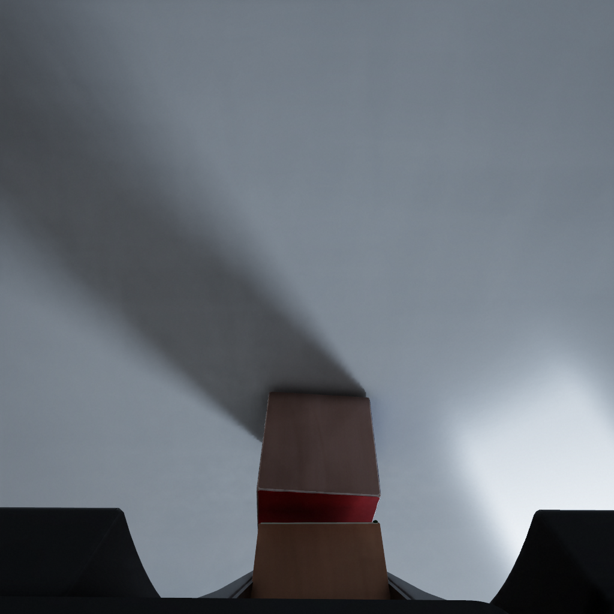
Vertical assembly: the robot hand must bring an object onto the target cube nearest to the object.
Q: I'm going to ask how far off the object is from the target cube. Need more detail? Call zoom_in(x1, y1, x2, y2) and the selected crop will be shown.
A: zoom_in(180, 374, 420, 614)
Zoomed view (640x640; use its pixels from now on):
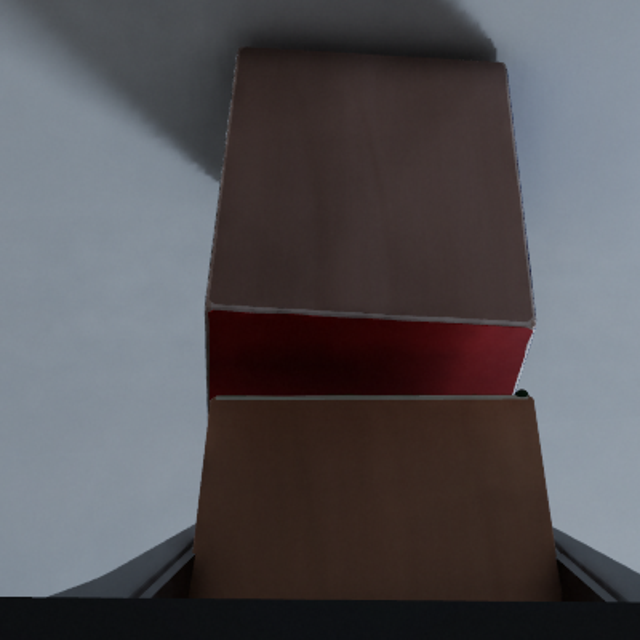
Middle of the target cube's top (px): [359, 397]
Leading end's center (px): [372, 480]
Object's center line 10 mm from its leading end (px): [374, 563]
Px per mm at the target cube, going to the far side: 3.7
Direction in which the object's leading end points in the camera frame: [0.01, -0.50, 0.87]
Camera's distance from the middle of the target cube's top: 16.6 cm
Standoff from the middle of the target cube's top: 0.0076 m
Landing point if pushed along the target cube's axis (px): [373, 419]
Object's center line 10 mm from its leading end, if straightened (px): [372, 568]
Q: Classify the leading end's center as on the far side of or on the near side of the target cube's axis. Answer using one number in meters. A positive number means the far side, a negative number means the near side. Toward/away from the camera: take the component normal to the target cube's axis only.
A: 0.0058
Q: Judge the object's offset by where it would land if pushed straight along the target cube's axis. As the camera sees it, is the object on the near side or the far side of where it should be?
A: the far side
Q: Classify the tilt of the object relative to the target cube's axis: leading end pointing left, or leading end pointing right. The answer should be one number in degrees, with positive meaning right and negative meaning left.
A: -1
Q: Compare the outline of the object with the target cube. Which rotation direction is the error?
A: Counterclockwise
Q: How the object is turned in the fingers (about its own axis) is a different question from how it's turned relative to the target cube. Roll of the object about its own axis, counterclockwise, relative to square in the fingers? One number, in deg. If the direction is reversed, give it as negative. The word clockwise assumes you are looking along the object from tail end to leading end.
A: 1
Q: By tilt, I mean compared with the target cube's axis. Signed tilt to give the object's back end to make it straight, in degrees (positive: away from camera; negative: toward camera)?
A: +8°
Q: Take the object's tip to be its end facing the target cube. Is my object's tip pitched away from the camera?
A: Yes.
